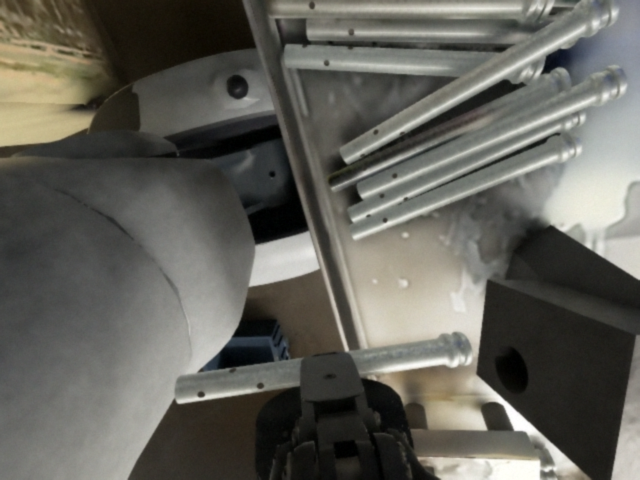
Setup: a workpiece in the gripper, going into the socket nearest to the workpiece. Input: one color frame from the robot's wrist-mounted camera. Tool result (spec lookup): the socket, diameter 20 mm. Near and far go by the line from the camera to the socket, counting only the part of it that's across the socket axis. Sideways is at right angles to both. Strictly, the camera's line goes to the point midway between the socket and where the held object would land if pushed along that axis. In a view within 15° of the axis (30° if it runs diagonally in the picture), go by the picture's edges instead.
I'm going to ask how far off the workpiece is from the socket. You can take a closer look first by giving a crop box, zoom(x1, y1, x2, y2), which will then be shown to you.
zoom(330, 230, 580, 480)
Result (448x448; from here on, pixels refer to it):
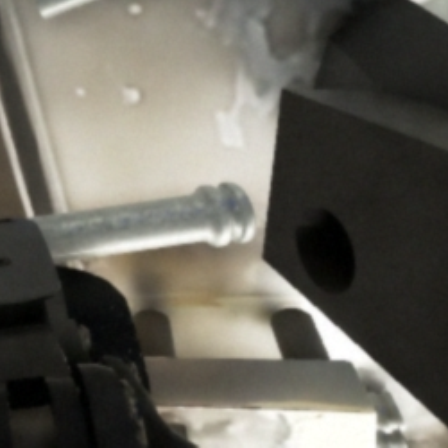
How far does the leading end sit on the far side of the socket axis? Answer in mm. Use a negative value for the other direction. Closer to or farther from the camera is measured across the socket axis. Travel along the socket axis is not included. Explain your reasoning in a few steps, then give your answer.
Leading end at (240, 210), socket at (323, 249)
Gap along the axis ≈ 18.7 mm
Pushed straight in, it lands at (309, 211)
Its miss has a component of 6.2 px further from the camera
Scale that way ≈ 2.68 px/mm
Offset = 6.2 / 2.68 = 2.3 mm
Final answer: 2.3
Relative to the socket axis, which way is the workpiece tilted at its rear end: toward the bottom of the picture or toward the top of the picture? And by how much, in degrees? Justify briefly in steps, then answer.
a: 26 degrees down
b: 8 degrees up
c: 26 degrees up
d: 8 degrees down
Leading end at (240, 210)
30 mm back along its center line: (126, 227)
If it were straight, that would be at (127, 210)
The difference has a component of 17.5 px toward the bottom of the picture
At about 4.27 px/mm, that's 17.5 / 4.27 = 4.1 mm
Its rear end leans asin(4.1 / 30) = 8° that way, so its leading end points toward the top of the picture
Final answer: d
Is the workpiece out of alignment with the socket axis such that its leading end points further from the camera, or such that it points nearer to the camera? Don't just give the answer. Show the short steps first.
If it were straight, the workpiece would be seen about 60° from end-on
It's seen about 64° from end-on
Its rear end leans 64 - 60 = 4° further from the camera, so its leading end points nearer to the camera
Final answer: nearer
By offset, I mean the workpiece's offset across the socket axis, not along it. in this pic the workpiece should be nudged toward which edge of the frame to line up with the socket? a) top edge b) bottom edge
b
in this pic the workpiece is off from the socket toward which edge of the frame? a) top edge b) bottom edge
a
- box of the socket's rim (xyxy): [296, 206, 355, 294]
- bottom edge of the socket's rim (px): (332, 294)
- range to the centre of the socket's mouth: 16.9 cm
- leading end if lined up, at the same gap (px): (252, 249)
